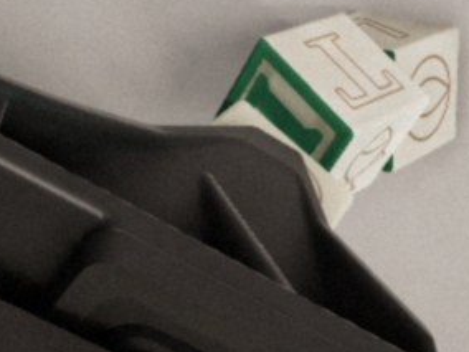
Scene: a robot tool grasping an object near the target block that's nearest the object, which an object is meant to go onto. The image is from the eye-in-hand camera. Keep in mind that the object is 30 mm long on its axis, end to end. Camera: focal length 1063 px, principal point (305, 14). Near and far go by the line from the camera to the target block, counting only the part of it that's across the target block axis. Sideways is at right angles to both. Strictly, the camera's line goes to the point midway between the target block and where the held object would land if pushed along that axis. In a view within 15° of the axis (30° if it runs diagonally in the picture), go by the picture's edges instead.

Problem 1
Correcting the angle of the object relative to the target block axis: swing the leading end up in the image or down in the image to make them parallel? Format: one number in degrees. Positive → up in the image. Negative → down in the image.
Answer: -9
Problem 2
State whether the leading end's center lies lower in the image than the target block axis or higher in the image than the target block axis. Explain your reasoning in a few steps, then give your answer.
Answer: Leading end at (256, 196), target block at (275, 133)
Gap along the axis ≈ 12.9 mm
Pushed straight on, it lands at (296, 177)
Its miss has a component of 48.7 px down in the image
Scale that way ≈ 4.76 px/mm
Offset = 48.7 / 4.76 = 10.2 mm
=> lower
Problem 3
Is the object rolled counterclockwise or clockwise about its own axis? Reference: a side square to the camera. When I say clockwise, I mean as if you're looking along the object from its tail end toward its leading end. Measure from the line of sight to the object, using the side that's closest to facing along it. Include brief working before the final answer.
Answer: Across its leading end, its midline runs from (201, 148) to (312, 245)
Square to the camera, that would run from (202, 146) to (310, 248)
So it's rolled about 2° counterclockwise
=> counterclockwise
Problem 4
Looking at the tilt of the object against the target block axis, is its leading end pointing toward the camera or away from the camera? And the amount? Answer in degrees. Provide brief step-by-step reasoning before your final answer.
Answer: Leading end at (256, 196)
10 mm back along its center line: (239, 214)
If it were straight, that would be at (223, 213)
The difference has a component of 11.8 px toward the camera
At about 3.53 px/mm, that's 11.8 / 3.53 = 3.3 mm
Its tail end leans asin(3.3 / 10) = 19° that way, so its leading end points away from the camera
=> away, 19 deg
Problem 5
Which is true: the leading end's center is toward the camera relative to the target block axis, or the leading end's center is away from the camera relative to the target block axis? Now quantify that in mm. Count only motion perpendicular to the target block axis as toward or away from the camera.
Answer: toward, 0.3 mm
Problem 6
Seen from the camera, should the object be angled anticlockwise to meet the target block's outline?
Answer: Yes
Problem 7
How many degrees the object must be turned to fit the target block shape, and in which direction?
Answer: 3° counterclockwise
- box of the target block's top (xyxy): [203, 34, 355, 229]
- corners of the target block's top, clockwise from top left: (259, 34), (355, 134), (290, 229), (203, 132)
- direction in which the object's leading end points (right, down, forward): [0.28, -0.19, 0.94]
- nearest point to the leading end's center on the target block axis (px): (234, 150)
